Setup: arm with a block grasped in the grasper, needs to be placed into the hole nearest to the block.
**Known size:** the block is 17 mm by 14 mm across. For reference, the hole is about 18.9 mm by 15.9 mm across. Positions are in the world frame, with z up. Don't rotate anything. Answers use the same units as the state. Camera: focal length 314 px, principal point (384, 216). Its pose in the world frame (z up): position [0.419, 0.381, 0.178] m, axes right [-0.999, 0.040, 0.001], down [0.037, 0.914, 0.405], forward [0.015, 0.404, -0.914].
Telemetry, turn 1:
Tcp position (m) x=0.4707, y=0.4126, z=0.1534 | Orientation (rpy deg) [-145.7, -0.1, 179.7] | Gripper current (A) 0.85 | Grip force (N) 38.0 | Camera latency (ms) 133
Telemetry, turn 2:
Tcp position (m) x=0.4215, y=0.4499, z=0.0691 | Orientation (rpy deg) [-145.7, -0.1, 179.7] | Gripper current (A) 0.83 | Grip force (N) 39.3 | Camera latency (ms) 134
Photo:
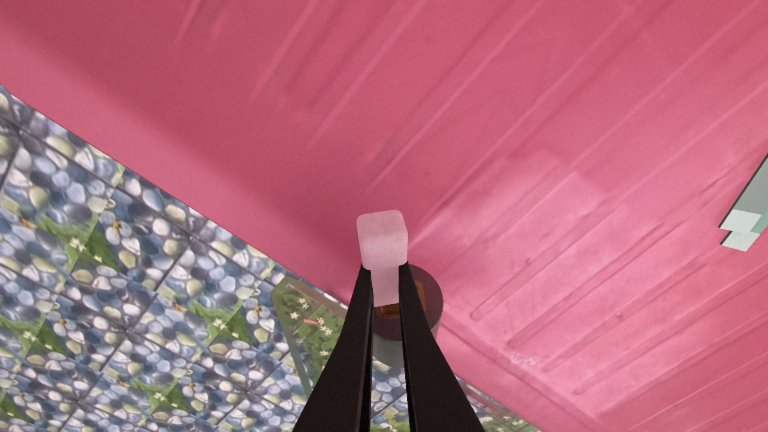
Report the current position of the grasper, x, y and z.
x=0.4215, y=0.4499, z=0.0691
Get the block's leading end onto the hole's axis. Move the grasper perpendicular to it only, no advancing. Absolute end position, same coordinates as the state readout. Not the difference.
x=0.4147, y=0.4497, z=0.0686
